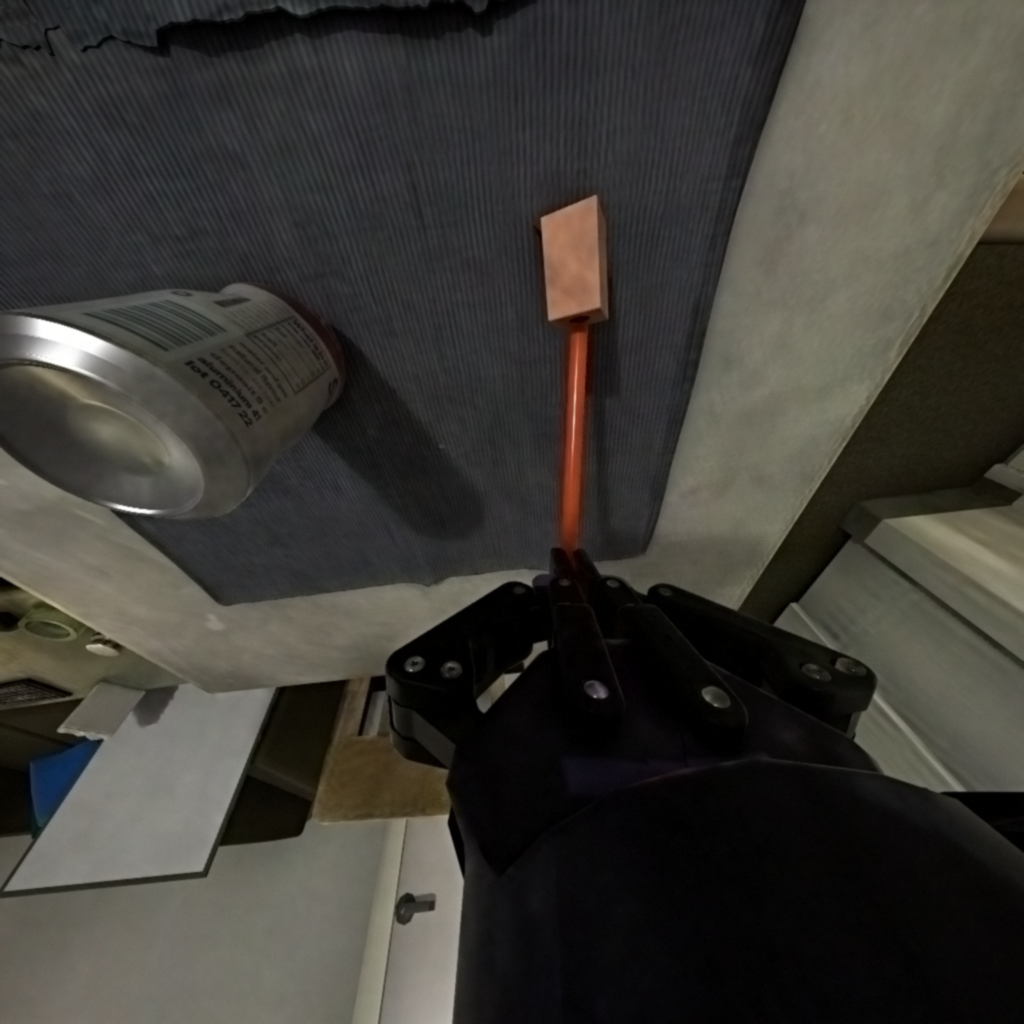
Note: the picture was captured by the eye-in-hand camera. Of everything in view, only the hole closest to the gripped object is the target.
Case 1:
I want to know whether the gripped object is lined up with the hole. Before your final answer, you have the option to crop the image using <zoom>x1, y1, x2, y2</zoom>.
<zoom>530, 290, 630, 390</zoom>
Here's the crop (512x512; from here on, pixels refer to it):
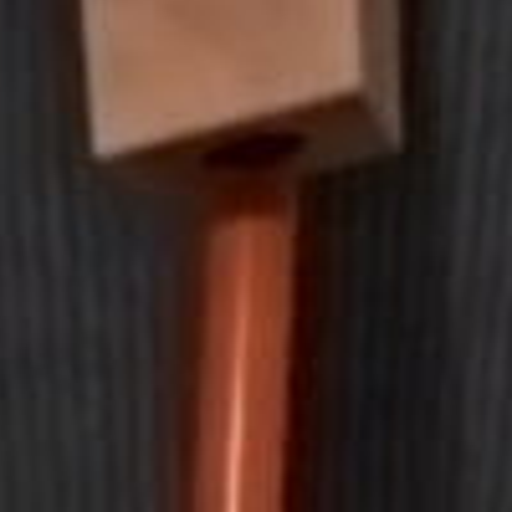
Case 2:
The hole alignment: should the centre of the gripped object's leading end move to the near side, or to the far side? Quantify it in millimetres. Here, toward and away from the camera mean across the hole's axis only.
near side, 7.3 mm
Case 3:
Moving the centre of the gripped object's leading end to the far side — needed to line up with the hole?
no
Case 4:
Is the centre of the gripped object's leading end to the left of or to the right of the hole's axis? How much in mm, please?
left, 0.3 mm
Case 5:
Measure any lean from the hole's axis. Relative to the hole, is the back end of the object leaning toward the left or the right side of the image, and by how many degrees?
Toward the left side, 6 degrees
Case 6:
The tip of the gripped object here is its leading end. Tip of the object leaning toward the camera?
No
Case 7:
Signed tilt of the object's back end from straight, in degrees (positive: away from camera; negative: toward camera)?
-10°
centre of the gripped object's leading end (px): [252, 190]
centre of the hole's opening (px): [253, 151]
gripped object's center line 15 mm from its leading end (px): [244, 357]
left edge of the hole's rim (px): [200, 161]
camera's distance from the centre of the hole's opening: 17.3 cm
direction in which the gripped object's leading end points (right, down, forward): [0.03, -0.99, -0.12]
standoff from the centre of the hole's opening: 1.3 mm
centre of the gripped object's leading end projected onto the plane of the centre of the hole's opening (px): [252, 174]
